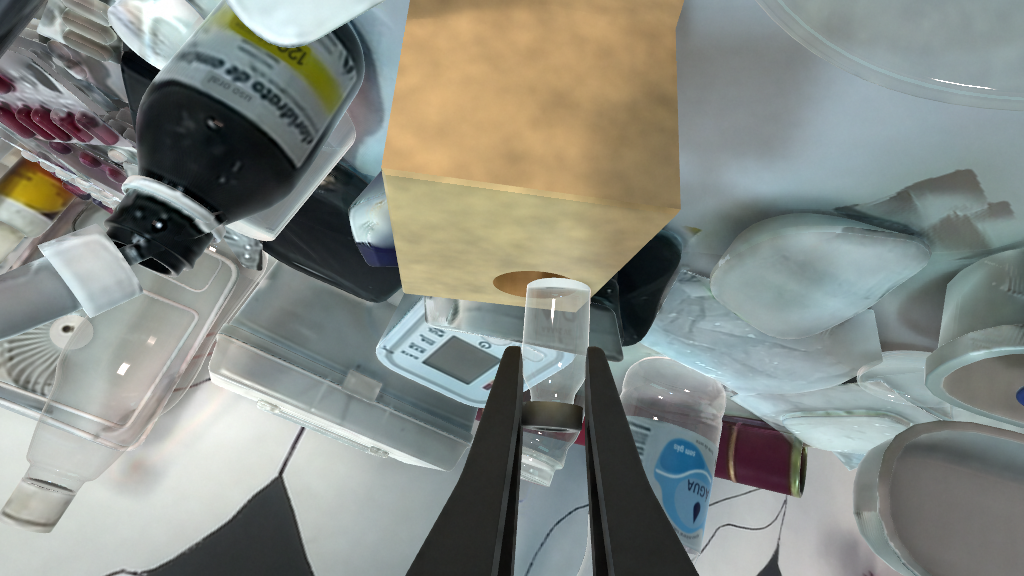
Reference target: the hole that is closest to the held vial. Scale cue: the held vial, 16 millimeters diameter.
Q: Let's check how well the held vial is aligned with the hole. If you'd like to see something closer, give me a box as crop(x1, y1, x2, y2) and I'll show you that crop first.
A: crop(460, 270, 680, 490)
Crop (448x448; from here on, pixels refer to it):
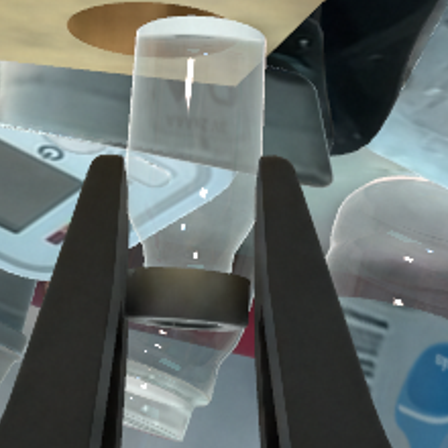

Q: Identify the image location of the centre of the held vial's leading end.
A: (200, 39)

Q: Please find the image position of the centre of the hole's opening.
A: (153, 32)

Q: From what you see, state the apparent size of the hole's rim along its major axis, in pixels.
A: 174

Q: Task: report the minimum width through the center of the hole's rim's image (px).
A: 55

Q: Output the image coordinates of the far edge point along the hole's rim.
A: (153, 57)

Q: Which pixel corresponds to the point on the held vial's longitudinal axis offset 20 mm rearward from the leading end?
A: (191, 199)

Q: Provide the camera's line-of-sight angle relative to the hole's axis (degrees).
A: 71.6

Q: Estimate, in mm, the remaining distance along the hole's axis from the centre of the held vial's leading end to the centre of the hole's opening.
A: 1 mm

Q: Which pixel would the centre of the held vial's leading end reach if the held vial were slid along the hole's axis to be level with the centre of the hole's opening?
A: (200, 35)

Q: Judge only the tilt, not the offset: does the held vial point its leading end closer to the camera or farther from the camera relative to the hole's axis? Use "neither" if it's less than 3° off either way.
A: neither

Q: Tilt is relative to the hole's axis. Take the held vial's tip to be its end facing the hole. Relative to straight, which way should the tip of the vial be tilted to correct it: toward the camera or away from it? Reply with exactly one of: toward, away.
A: toward
